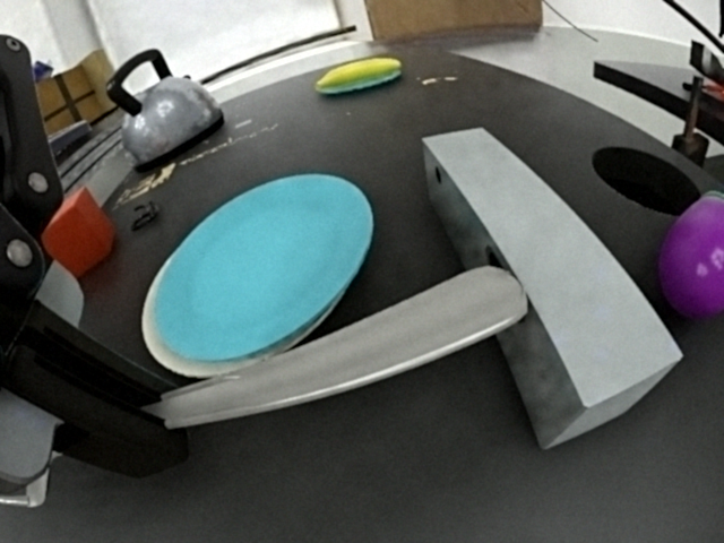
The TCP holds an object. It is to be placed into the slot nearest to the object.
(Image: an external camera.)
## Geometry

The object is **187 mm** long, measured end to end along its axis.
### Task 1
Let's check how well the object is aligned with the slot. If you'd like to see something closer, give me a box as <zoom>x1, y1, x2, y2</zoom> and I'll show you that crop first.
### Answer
<zoom>240, 40, 650, 450</zoom>
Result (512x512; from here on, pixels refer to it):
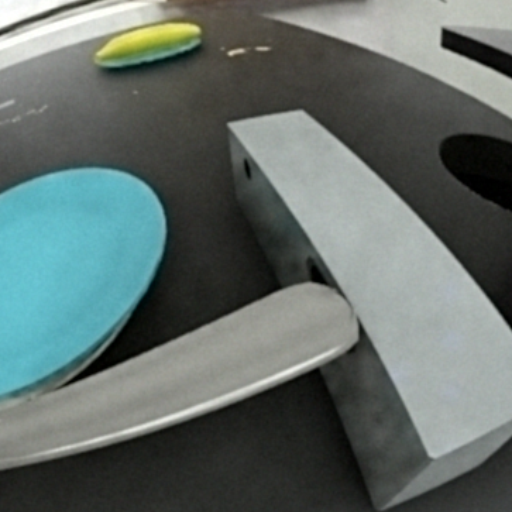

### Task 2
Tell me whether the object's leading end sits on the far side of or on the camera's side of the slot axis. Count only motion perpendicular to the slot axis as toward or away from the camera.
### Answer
camera's side

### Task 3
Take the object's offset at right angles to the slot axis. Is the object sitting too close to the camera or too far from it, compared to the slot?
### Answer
Too close

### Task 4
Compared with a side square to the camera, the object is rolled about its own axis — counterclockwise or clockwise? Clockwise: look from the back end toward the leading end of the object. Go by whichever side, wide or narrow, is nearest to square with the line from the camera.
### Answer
counterclockwise

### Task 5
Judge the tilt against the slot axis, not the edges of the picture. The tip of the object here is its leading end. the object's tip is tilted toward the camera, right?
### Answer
no

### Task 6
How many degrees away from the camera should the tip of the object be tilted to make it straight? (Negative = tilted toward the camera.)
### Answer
-10°

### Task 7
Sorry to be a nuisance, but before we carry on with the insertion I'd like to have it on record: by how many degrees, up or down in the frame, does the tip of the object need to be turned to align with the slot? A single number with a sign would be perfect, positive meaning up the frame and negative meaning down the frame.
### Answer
-9°
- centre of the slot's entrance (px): [329, 302]
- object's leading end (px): [344, 302]
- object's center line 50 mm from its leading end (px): [54, 429]
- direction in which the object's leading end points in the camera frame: [0.92, -0.36, 0.13]
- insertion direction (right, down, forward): [0.97, -0.24, -0.06]
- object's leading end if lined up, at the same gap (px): [320, 304]
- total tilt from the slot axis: 14°
